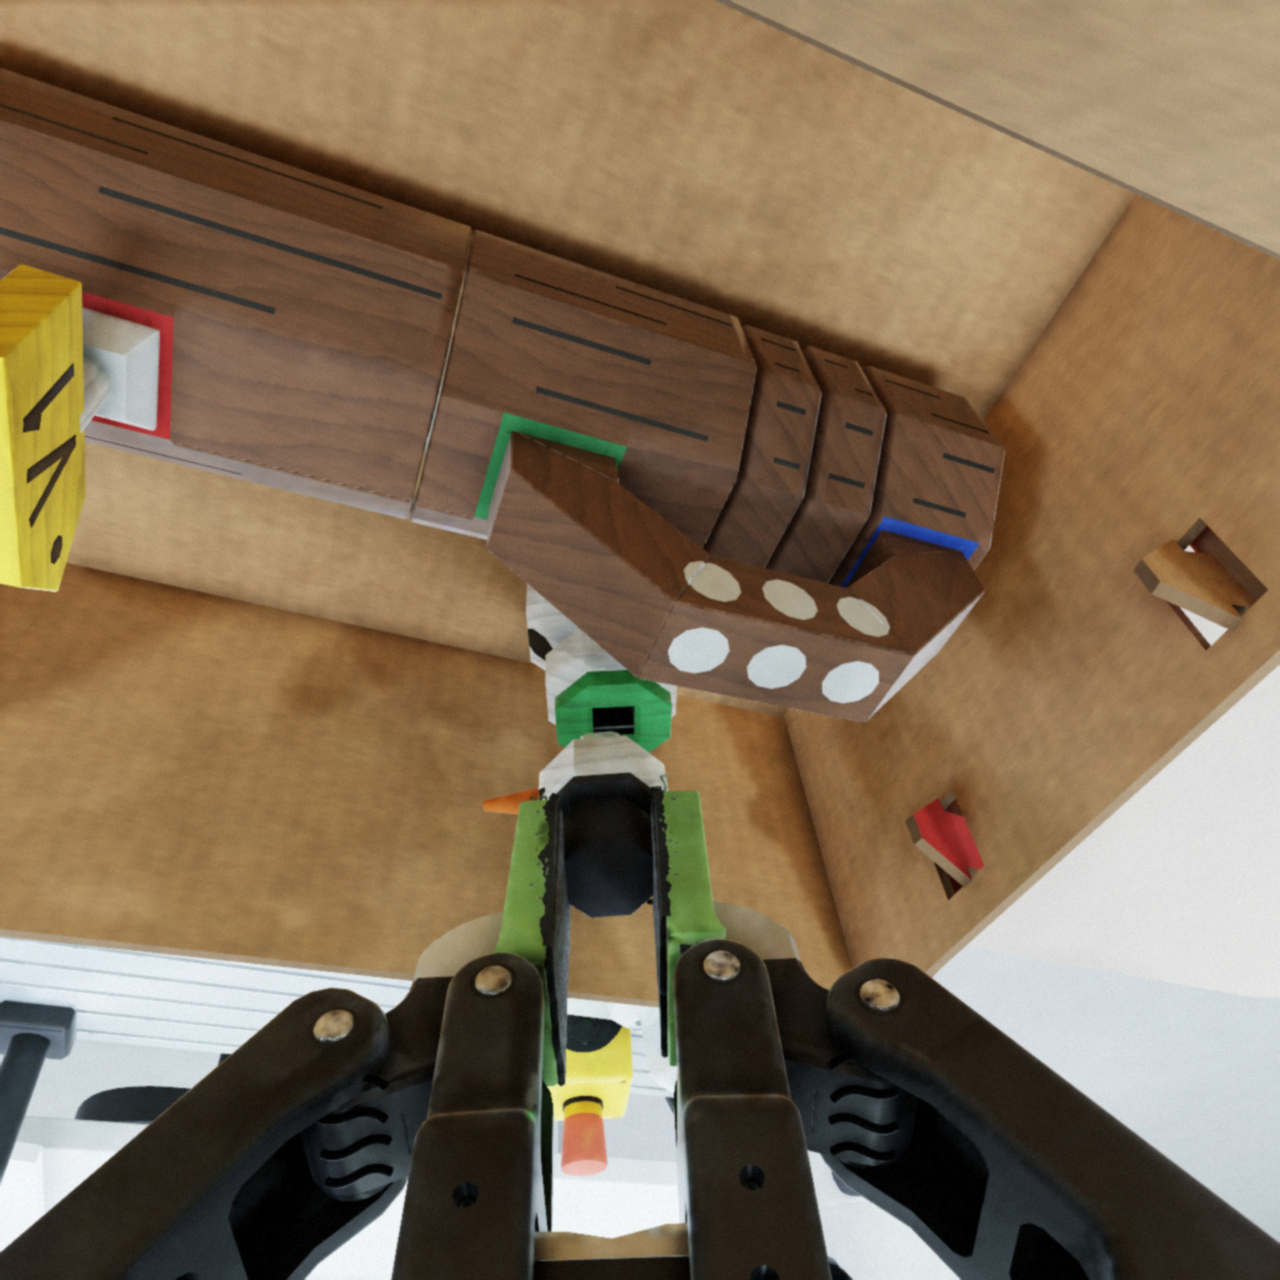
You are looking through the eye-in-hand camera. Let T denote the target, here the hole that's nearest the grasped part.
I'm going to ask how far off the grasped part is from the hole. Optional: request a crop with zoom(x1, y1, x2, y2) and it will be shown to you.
zoom(490, 620, 720, 850)
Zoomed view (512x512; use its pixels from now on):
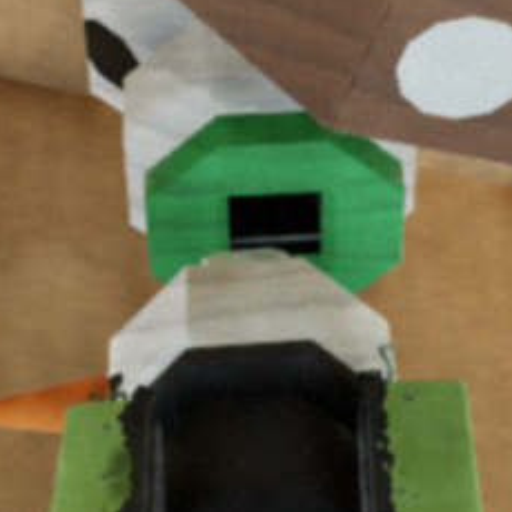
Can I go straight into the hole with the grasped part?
No. Tilt the grasped part's back end 16 degrees farther from the camera, pivoting on its leading end. Shift the grasped part 3.1 mm right and 0.7 mm farther from the camera. Then slide it straight in.
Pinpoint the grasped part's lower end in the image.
[246, 273]
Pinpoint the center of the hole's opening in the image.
[276, 234]
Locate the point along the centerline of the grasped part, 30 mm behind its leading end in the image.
[257, 470]
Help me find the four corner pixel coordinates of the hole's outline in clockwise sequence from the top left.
[221, 200], [329, 195], [328, 267], [224, 272]
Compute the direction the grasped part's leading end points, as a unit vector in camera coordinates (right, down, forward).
[-0.07, -0.44, 0.90]
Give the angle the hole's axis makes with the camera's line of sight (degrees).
47 degrees
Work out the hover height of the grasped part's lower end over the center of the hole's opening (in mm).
5.4 mm
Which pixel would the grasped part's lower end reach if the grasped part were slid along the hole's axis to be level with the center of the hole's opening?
[243, 232]
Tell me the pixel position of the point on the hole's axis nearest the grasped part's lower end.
[278, 276]
